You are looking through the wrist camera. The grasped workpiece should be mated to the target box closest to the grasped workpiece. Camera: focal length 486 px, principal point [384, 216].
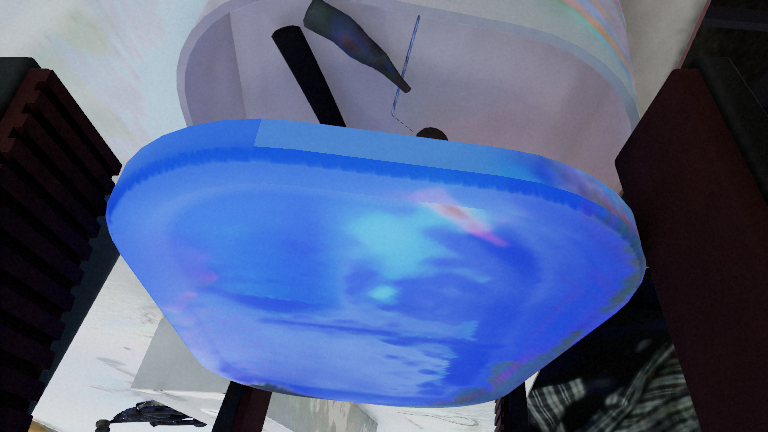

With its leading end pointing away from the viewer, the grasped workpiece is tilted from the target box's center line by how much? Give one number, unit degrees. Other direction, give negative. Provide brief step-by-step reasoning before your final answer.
Leading end at [365, 316]
10 mm back along its center line: [361, 355]
If it were straight, that would be at [357, 354]
The difference has a component of 0.2 px away from the viewer
At about 1.34 px/mm, that's 0.2 / 1.34 = 0.1 mm
Its back end leans asin(0.1 / 10) = 1° that way, so its leading end points toward the viewer
Answer: -1

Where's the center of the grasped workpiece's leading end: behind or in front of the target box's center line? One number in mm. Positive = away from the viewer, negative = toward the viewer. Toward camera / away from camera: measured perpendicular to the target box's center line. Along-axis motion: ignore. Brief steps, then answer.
Leading end at [365, 316], target box at [383, 232]
Gap along the axis ≈ 20.4 mm
Pushed straight on, it lands at [378, 247]
Its miss has a component of 16.3 px away from the viewer
Scale that way ≈ 1.94 px/mm
Offset = 16.3 / 1.94 = 8.4 mm
Answer: 8.4

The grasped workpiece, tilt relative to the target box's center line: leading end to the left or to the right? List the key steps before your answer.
Leading end at [365, 316]
10 mm back along its center line: [361, 355]
If it were straight, that would be at [357, 354]
The difference has a component of 3.3 px to the right
At about 4.14 px/mm, that's 3.3 / 4.14 = 0.8 mm
Its back end leans asin(0.8 / 10) = 5° that way, so its leading end points to the left
Answer: left

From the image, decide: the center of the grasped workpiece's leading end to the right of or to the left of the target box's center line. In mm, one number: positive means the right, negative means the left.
-0.5
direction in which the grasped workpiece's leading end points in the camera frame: [0.08, -0.83, 0.55]
